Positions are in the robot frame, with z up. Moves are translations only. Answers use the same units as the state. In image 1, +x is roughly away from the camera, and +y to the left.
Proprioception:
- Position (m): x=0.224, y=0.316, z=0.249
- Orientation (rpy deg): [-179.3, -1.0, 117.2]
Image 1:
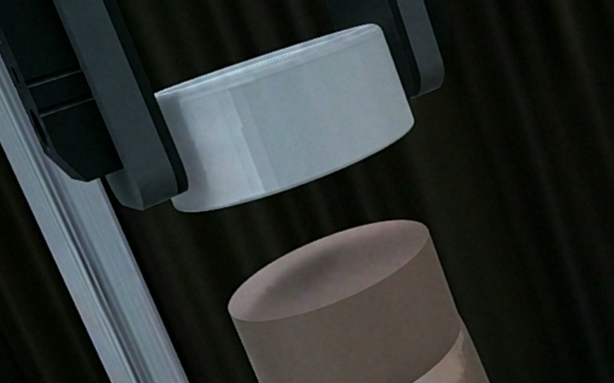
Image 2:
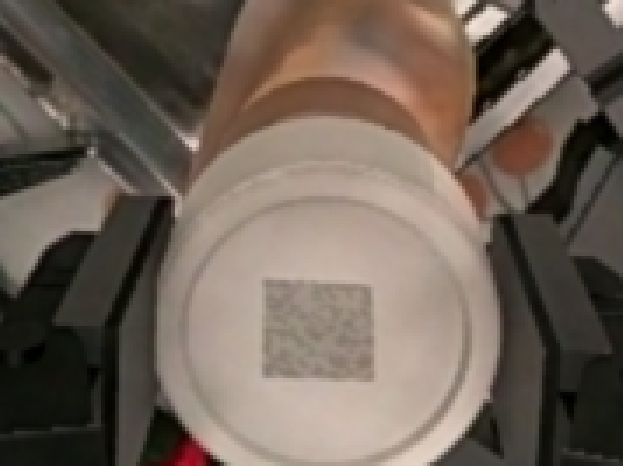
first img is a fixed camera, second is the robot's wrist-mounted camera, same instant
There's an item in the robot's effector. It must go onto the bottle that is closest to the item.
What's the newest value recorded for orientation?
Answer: [-179.3, -1.0, 117.2]
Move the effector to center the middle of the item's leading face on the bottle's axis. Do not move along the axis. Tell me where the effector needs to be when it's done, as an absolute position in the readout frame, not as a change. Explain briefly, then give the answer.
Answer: Now at x=0.224, y=0.316, z=0.249
Move by x=0.003, y=0.002, z=0.000
x: 0.224 + 0.003 = 0.227
y: 0.316 + 0.002 = 0.318
z: 0.249 + 0.000 = 0.249
So: x=0.227, y=0.318, z=0.249
